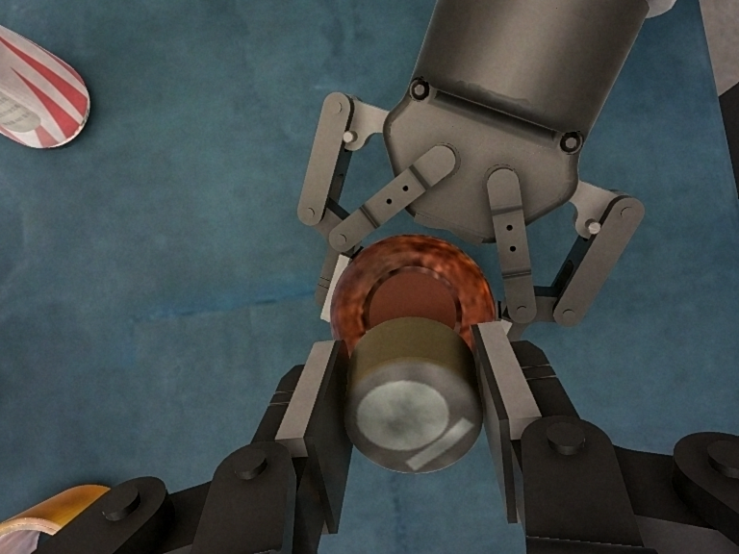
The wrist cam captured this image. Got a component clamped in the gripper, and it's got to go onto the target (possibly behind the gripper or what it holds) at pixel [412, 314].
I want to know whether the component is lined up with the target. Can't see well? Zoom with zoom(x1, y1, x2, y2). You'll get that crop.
zoom(190, 190, 550, 550)
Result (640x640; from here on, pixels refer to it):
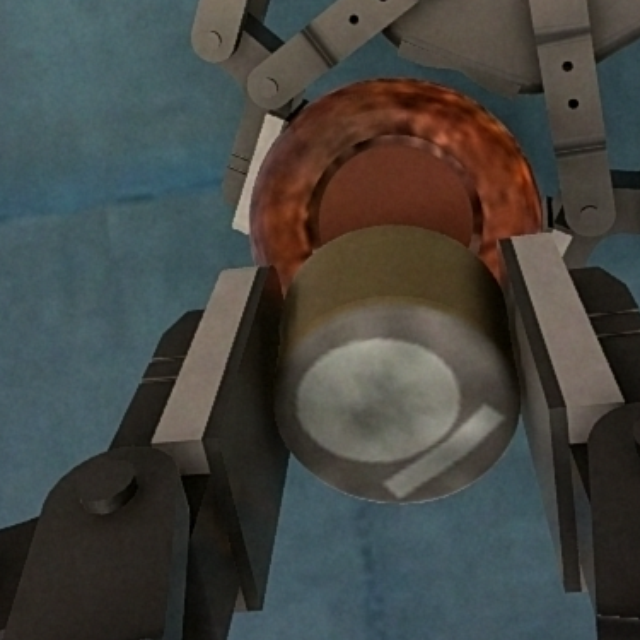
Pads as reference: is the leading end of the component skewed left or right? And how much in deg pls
0.4 deg left
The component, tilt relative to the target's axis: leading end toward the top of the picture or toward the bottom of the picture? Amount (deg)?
26.8 deg up
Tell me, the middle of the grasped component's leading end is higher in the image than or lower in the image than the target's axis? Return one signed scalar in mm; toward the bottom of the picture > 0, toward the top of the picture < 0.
14
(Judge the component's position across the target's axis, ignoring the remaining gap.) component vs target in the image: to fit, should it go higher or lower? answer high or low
high
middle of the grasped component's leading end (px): (393,325)
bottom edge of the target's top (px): (395,300)
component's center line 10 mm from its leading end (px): (394,370)
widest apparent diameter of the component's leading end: 227 px
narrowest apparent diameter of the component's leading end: 192 px
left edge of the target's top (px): (317,221)
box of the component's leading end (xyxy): [282, 223, 508, 417]
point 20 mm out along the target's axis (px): (396,219)
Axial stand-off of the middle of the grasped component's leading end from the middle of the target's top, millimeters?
Hard to tell from nearly end-on: probably 8 to 23 mm. A look from the side would settle it.
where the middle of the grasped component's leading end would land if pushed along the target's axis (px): (392,310)
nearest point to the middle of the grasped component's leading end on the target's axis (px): (396,219)
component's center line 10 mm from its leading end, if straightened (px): (394,334)
